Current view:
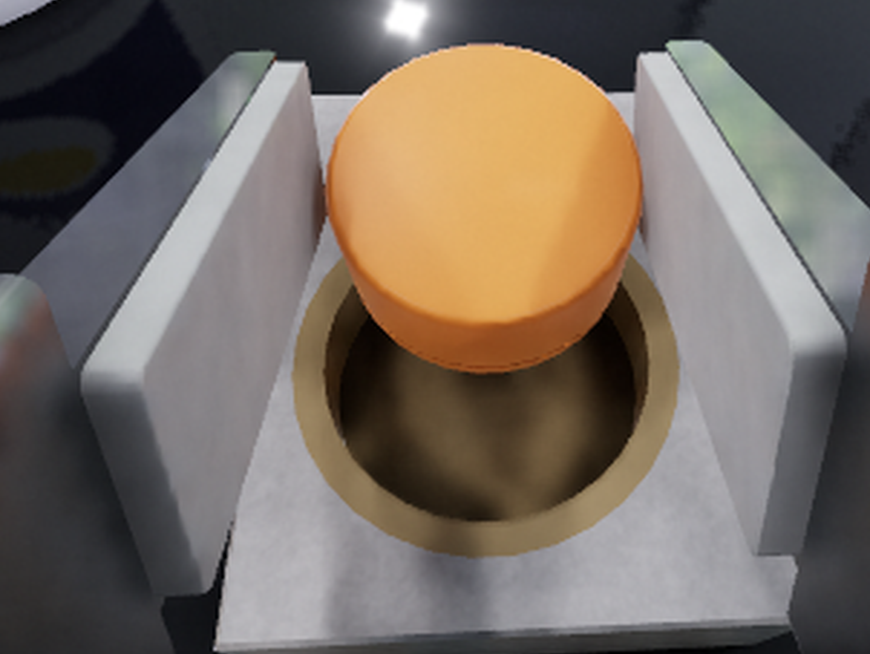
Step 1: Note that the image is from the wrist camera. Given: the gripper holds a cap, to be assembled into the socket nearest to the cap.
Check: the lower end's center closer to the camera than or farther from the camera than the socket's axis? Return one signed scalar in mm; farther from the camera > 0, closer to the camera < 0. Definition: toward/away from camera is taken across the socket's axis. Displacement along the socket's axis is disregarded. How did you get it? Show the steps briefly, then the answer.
Lower end at [488, 239], socket at [488, 354]
Gap along the axis ≈ 4.6 mm
Pushed straight in, it lands at [488, 258]
Its miss has a component of 95.7 px farther from the camera
Scale that way ≈ 7.55 px/mm
Offset = 95.7 / 7.55 = 12.7 mm
Answer: +12.7

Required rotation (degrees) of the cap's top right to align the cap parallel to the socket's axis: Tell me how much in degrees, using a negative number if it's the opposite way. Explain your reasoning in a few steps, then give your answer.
Lower end at [488, 239]
10 mm back along its center line: [487, 204]
If it were straight, that would be at [487, 192]
The difference has a component of 0.8 px left
At about 9.26 px/mm, that's 0.8 / 9.26 = 0.1 mm
Its top leans asin(0.1 / 10) = 1° that way, so its lower end points right
Answer: +1

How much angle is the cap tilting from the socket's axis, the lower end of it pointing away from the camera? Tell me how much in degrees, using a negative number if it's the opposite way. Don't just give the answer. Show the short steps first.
Lower end at [488, 239]
10 mm back along its center line: [487, 204]
If it were straight, that would be at [487, 192]
The difference has a component of 11.0 px closer to the camera
At about 7.72 px/mm, that's 11.0 / 7.72 = 1.4 mm
Its top leans asin(1.4 / 10) = 8° that way, so its lower end points farther from the camera
Answer: +8

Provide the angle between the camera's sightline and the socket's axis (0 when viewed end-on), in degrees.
23 degrees

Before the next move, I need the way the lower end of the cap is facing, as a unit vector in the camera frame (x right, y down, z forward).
[-0.05, 0.40, 0.92]
